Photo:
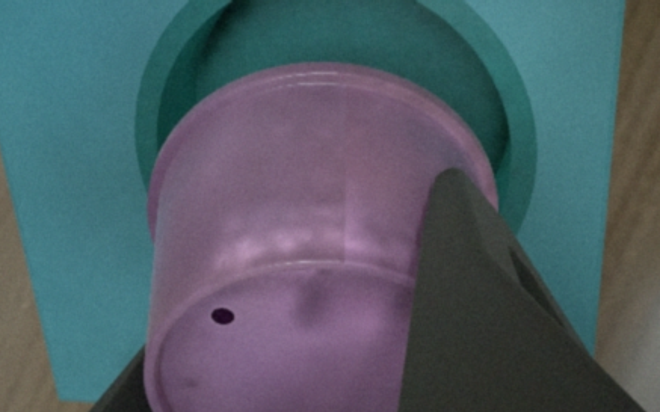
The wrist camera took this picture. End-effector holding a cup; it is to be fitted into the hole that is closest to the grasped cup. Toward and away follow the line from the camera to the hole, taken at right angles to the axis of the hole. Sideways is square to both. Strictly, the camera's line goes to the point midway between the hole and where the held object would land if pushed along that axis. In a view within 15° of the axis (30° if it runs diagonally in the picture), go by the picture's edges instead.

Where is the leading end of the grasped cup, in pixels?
[321, 214]
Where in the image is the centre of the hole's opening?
[327, 159]
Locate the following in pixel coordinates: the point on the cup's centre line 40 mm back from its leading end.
[318, 388]
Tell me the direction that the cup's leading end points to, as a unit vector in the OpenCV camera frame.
[0.03, -0.64, 0.77]
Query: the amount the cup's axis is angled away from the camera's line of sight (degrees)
38°
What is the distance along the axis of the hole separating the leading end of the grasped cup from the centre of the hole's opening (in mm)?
11 mm
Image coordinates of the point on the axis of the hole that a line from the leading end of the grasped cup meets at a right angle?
[316, 182]
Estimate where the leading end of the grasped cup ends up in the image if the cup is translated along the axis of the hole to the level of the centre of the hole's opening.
[332, 190]
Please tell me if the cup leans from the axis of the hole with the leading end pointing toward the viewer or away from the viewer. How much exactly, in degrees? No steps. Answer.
Toward, 8°
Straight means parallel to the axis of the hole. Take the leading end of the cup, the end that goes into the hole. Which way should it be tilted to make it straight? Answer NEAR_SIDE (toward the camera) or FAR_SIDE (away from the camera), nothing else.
FAR_SIDE
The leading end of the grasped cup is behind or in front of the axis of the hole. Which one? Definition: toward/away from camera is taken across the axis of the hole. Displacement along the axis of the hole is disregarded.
Behind
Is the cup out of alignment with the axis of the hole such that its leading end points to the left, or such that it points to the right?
Left
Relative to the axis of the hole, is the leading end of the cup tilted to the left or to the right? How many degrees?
Left, 13°
